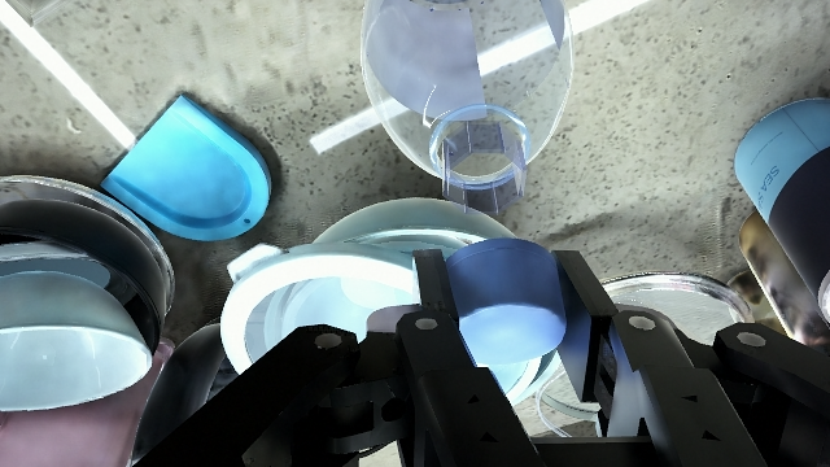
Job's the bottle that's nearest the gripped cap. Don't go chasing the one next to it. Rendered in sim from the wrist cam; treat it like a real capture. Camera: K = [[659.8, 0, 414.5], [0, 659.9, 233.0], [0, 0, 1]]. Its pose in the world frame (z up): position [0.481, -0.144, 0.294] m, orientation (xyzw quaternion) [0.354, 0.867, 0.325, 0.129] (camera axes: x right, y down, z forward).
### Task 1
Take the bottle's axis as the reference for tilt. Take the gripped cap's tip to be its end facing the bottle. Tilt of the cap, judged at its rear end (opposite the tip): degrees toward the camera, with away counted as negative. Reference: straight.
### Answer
-10°
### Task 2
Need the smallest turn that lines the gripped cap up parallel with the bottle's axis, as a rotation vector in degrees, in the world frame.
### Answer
[8, -6, 0]
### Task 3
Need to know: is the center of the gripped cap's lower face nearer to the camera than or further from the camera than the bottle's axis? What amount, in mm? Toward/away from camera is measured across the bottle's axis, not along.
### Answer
6.7 mm further
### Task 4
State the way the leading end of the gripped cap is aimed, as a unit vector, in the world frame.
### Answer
[-0.11, -0.13, -0.99]
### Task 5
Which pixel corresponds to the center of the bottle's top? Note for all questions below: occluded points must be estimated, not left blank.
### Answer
(484, 183)
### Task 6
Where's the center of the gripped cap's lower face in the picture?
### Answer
(497, 274)
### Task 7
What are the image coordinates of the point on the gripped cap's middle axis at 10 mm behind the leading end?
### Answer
(501, 307)
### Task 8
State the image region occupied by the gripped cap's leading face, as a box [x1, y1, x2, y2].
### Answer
[438, 237, 556, 306]
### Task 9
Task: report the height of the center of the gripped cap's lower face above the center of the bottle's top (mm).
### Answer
30.1
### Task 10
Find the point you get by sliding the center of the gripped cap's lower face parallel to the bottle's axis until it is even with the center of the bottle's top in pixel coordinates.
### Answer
(486, 201)
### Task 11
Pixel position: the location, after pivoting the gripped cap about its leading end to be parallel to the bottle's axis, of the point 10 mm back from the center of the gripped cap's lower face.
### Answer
(501, 303)
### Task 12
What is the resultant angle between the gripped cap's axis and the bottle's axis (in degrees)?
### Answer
10
